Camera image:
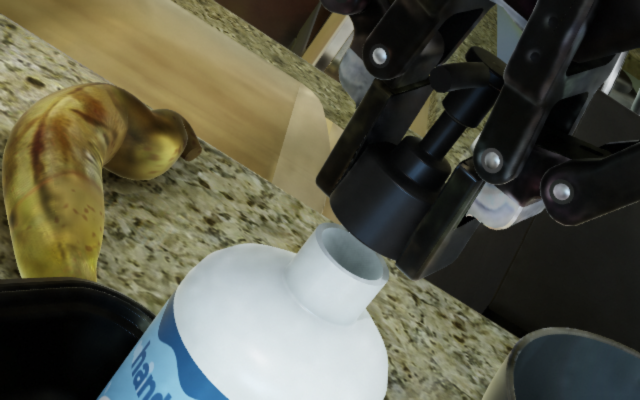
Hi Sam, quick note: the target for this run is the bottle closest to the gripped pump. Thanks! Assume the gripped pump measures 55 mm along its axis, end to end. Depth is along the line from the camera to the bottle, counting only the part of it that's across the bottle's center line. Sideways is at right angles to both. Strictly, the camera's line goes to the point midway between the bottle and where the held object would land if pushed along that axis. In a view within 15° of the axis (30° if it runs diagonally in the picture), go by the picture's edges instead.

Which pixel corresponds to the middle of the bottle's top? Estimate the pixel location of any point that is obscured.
x=352, y=253
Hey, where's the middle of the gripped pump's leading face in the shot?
x=371, y=227
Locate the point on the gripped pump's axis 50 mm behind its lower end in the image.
x=485, y=80
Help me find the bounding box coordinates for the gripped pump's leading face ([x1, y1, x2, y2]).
[328, 192, 413, 263]
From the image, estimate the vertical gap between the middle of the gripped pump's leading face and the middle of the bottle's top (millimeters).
10.9 mm
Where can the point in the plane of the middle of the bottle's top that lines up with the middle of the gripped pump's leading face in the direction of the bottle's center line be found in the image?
x=349, y=255
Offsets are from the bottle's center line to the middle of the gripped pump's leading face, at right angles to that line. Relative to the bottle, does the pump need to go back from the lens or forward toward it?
Back from the lens, 2.7 mm.
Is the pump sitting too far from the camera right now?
No
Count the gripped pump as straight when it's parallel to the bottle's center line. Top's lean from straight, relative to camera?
4° away from the camera.
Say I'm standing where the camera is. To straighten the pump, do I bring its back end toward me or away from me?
Toward
